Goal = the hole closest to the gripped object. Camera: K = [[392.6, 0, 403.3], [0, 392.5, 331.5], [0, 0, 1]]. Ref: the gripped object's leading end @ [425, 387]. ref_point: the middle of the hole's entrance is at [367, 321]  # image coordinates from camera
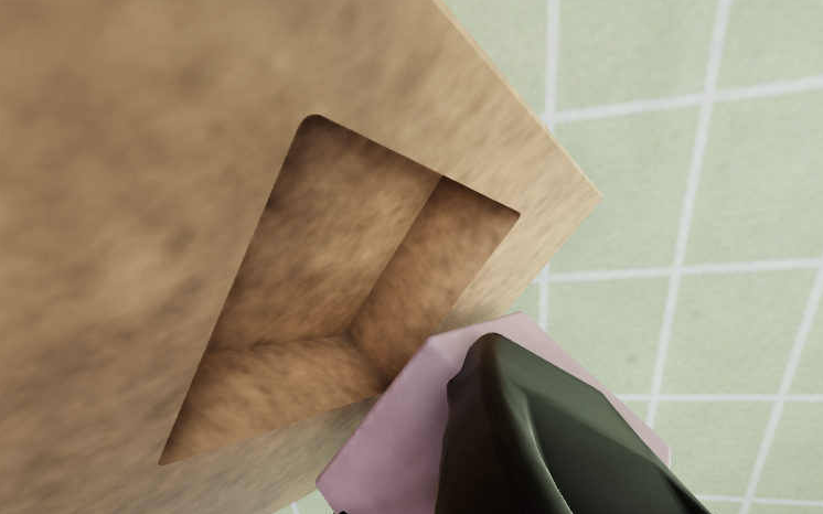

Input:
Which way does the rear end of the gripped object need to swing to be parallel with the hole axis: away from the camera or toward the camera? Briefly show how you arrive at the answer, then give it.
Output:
If it were straight, the gripped object would be seen about 76° from end-on
It's seen about 79° from end-on
Its rear end leans 79 - 76 = 3° away from the camera, so its leading end points toward the camera
So: Toward

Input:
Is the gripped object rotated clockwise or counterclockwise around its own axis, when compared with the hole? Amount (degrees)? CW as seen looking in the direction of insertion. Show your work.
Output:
Across its leading end, its midline runs from [378, 442] to [485, 317]
Matched to the hole, that would run from [376, 443] to [486, 317]
So it's rolled about 1° counterclockwise
So: Counterclockwise, 1°

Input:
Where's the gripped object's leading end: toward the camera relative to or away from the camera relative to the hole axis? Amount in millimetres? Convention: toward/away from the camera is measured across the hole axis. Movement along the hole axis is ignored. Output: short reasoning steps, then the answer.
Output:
Leading end at [425, 387], hole at [367, 321]
Gap along the axis ≈ 4.9 mm
Pushed straight in, it lands at [407, 367]
Its miss has a component of 59.1 px away from the camera
Scale that way ≈ 2.42 px/mm
Offset = 59.1 / 2.42 = 24.4 mm
So: Away, 24.4 mm

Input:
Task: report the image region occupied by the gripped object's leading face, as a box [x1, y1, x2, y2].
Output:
[310, 308, 521, 483]

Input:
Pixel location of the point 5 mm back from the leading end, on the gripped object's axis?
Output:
[444, 409]

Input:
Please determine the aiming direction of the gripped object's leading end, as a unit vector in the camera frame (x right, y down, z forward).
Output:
[-0.64, -0.69, 0.33]

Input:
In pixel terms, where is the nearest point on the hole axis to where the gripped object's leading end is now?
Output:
[392, 349]

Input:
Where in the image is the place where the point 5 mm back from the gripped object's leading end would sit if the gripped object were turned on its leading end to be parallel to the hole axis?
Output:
[444, 409]

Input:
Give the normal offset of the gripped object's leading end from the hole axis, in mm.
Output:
24.4 mm
